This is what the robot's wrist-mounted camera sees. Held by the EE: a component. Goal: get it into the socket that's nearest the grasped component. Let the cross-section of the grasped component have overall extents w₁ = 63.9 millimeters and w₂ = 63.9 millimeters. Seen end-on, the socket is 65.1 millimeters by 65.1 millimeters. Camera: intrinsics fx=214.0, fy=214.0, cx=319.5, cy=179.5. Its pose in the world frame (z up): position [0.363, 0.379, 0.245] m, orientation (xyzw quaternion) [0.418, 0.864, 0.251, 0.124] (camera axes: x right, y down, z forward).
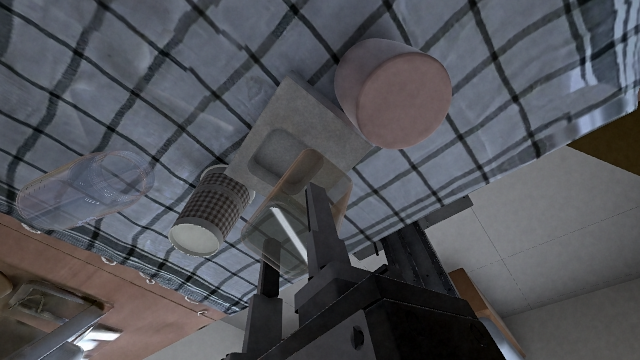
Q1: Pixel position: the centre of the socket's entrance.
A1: (285, 164)

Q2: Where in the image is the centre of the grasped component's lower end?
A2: (315, 184)

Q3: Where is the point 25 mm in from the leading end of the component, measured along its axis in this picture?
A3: (309, 195)

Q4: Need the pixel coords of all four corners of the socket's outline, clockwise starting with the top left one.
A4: (275, 121), (328, 160), (293, 199), (242, 168)

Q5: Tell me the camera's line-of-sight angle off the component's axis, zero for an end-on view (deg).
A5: 29

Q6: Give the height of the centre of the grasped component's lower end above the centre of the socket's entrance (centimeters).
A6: 0.95

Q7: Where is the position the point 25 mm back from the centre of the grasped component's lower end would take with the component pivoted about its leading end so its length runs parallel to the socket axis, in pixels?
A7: (314, 198)

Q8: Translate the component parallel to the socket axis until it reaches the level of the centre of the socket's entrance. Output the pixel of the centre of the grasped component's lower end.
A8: (315, 179)

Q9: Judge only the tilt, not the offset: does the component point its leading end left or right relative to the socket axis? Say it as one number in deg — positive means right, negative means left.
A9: +13

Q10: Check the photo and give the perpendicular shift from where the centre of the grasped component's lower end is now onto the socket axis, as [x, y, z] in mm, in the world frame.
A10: [4.8, -36.0, 0.0]

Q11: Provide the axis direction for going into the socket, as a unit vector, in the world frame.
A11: [0.00, 0.00, -1.00]

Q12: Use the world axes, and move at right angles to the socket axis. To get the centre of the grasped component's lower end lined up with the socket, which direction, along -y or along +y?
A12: -y

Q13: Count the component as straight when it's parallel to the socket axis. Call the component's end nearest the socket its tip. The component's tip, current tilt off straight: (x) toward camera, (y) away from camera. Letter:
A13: y

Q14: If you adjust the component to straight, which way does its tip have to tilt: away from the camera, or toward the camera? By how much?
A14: Toward the camera, 6 degrees

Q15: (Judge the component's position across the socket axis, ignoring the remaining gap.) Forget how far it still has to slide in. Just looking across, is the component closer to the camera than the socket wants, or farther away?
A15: farther away
